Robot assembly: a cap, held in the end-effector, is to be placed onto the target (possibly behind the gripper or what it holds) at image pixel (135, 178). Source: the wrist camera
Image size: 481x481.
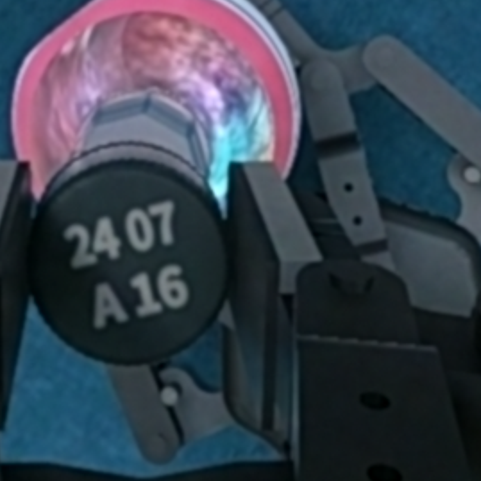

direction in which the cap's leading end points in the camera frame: [-0.02, 0.01, 1.00]
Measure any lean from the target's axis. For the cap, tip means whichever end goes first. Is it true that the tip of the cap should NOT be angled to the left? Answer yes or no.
yes
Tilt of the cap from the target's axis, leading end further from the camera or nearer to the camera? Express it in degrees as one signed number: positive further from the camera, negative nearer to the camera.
6
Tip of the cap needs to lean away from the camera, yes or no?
No
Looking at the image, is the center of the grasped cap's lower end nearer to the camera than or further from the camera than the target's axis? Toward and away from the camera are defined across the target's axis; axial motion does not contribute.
further
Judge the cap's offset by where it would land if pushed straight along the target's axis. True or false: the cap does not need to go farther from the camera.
True
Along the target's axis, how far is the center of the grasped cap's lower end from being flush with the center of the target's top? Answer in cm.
Can't tell exactly from nearly end-on: about 1.3 to 3.2 cm. A side view would settle it.
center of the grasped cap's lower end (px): (128, 235)
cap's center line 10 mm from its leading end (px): (129, 250)
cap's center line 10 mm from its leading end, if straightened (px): (122, 255)
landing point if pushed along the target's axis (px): (135, 208)
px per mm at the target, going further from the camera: 5.6
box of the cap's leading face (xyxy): [31, 138, 224, 332]
